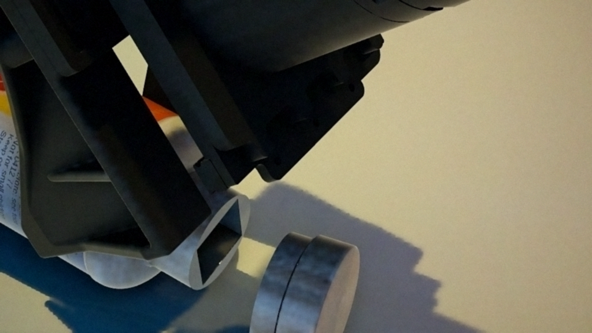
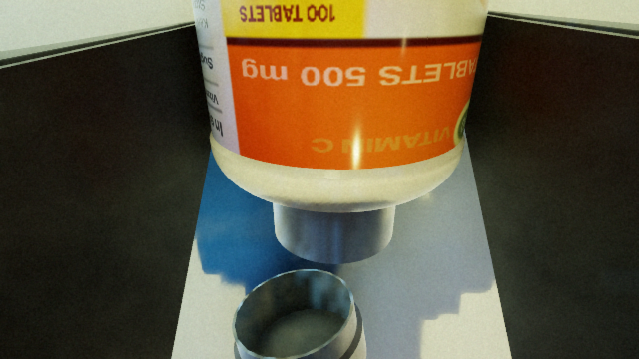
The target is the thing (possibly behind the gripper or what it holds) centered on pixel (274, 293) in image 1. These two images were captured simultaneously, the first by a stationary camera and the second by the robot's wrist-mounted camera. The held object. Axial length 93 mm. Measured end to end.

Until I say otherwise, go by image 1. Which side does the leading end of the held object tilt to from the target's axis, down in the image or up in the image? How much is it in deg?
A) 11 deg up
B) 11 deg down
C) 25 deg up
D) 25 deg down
B
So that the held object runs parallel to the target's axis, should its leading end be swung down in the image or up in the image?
up
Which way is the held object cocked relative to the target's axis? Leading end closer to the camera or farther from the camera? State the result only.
closer
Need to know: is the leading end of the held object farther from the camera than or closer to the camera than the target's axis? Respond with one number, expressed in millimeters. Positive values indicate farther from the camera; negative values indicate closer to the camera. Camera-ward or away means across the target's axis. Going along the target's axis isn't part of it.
13.3
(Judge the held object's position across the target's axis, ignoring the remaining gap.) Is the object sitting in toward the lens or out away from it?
out
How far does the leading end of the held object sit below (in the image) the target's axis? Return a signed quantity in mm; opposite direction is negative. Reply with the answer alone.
-9.1
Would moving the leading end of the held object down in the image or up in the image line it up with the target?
down
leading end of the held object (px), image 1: (220, 242)
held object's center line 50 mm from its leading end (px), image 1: (88, 168)
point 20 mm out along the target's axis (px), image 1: (210, 272)
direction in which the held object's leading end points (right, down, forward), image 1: [0.84, 0.44, -0.33]
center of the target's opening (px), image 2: (293, 307)
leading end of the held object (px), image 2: (333, 225)
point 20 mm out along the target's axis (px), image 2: (278, 250)
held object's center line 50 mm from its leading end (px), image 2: (337, 23)
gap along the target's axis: 24.2 mm
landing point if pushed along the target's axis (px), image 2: (345, 295)
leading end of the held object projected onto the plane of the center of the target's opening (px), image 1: (295, 266)
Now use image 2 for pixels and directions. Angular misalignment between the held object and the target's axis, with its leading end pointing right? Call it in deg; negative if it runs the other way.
-9
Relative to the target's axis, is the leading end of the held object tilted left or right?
left
